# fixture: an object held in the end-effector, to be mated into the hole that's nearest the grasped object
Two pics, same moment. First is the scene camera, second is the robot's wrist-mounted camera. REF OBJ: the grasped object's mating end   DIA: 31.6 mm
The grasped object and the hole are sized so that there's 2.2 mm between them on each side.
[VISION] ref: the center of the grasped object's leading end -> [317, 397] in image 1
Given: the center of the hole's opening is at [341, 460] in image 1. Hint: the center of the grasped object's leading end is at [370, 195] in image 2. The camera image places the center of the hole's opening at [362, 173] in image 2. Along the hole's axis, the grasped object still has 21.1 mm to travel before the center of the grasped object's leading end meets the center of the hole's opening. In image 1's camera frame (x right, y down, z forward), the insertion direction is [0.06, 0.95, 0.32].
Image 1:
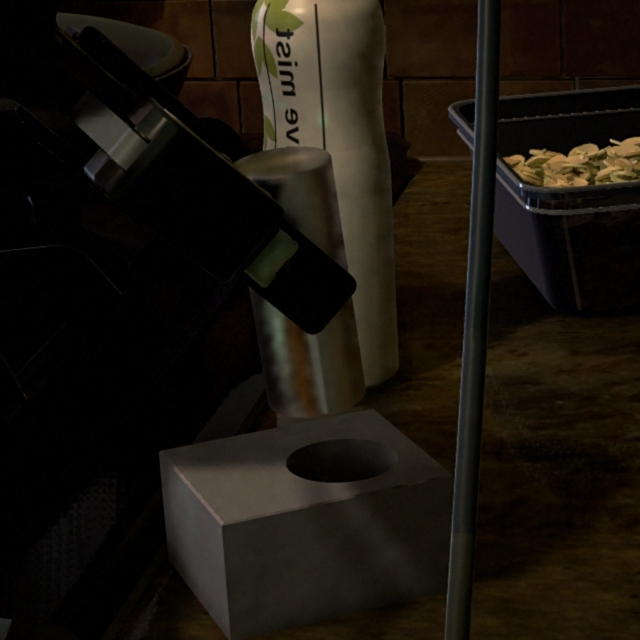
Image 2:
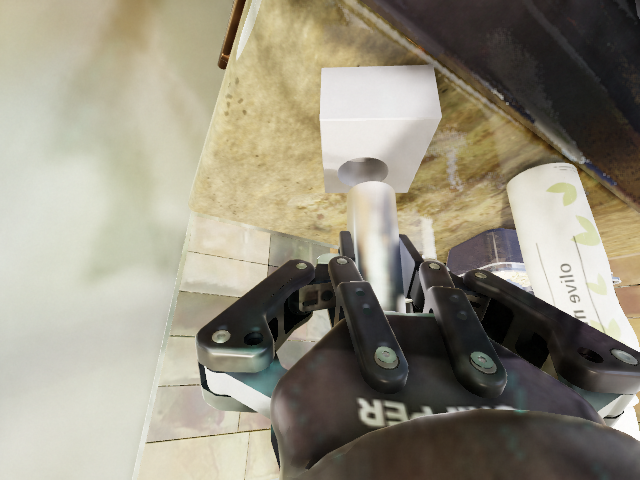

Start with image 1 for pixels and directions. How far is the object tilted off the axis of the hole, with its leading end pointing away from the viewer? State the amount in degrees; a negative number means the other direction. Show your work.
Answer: If it were straight, the object would be seen about 69° from end-on
It's seen about 67° from end-on
Its rear end leans 69 - 67 = 2° toward the viewer, so its leading end points away from the viewer
=> 2
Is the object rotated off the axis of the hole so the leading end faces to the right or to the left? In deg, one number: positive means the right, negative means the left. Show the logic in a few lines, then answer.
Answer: Leading end at [317, 397]
50 mm back along its center line: [296, 250]
If it were straight, that would be at [308, 247]
The difference has a component of 12.1 px to the left
At about 3.23 px/mm, that's 12.1 / 3.23 = 3.7 mm
Its rear end leans asin(3.7 / 50) = 4° that way, so its leading end points to the right
=> 4
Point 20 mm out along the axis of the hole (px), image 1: [338, 402]
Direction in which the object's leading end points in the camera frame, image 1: [0.13, 0.92, 0.36]
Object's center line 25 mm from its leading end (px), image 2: [371, 229]
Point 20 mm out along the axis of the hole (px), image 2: [363, 198]
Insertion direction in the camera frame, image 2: [0.03, -0.93, 0.36]
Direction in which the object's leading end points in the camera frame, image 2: [0.05, -0.90, 0.44]
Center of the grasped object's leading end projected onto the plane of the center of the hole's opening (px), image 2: [369, 168]
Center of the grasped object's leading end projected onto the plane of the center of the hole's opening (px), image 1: [321, 458]
